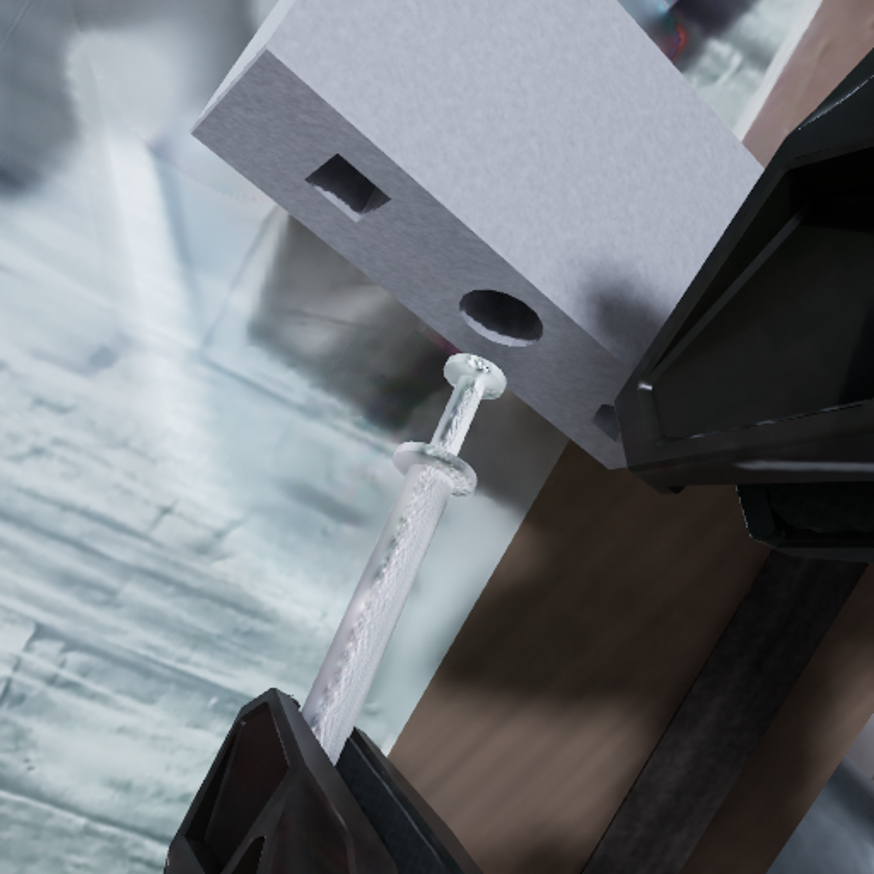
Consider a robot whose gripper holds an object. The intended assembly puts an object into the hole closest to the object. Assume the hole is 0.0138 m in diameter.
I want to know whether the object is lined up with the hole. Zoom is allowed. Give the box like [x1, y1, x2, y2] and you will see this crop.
[310, 220, 740, 650]
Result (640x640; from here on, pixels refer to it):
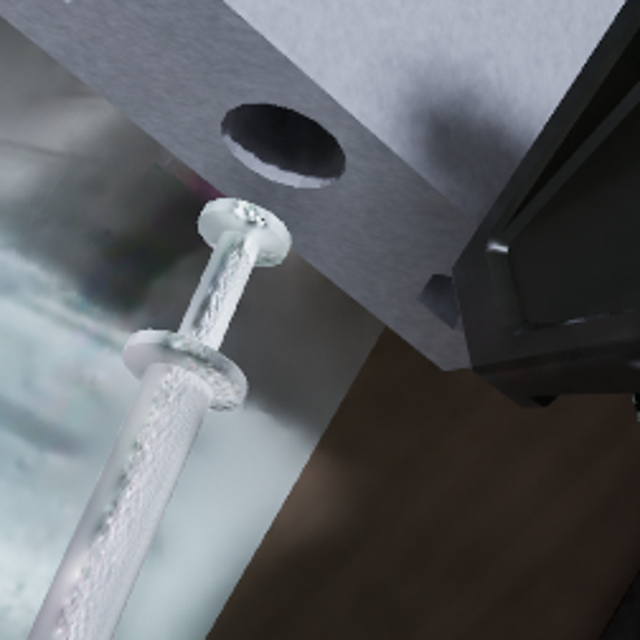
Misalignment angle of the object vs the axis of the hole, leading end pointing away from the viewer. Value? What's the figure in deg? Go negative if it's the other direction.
1
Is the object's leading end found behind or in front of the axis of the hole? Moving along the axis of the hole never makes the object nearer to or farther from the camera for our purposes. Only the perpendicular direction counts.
Behind
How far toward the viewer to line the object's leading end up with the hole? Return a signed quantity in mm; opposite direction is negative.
3.9
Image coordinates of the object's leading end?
(246, 227)
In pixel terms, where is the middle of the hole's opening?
(283, 146)
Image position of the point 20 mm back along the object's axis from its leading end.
(176, 388)
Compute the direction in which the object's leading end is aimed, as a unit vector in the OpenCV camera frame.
[0.36, -0.83, 0.43]
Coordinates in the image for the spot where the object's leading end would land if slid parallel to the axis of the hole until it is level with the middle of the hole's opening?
(274, 164)
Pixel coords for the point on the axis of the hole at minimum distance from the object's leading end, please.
(255, 210)
